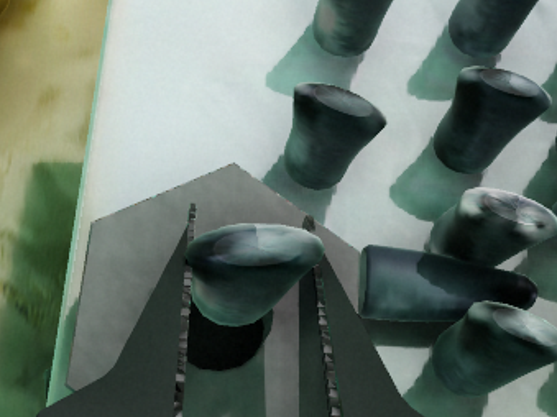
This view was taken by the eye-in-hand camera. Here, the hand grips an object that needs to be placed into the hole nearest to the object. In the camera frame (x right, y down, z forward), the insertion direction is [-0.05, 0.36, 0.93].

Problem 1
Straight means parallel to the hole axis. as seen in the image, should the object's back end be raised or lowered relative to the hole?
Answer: it should be raised.
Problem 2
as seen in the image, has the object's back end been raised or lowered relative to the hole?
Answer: it's been lowered.
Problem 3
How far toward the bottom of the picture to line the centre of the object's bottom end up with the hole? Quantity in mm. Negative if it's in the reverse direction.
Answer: 3.9
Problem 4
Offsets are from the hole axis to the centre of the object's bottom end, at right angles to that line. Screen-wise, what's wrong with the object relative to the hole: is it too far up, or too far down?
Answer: It's too far up on the screen.
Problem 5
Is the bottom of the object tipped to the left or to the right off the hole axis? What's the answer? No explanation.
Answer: Left
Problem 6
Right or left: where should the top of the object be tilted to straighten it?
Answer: left
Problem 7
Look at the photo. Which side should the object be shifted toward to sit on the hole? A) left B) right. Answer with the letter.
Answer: A
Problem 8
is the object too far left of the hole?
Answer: no
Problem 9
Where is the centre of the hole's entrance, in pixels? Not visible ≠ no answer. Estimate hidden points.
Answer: (217, 316)
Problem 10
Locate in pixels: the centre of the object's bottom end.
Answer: (233, 281)
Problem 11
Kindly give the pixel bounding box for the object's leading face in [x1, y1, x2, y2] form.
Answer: [189, 238, 276, 326]
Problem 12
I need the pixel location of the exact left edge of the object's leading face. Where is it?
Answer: (188, 280)
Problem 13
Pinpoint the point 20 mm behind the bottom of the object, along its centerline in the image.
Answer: (252, 256)
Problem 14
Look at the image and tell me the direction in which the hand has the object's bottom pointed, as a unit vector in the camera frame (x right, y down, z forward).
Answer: [-0.10, 0.33, 0.94]
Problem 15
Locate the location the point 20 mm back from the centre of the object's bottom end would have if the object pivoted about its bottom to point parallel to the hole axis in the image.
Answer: (243, 250)
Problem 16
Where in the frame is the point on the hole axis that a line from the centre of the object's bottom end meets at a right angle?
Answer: (218, 313)
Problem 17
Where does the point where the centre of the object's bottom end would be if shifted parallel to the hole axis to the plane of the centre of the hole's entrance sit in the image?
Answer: (232, 285)
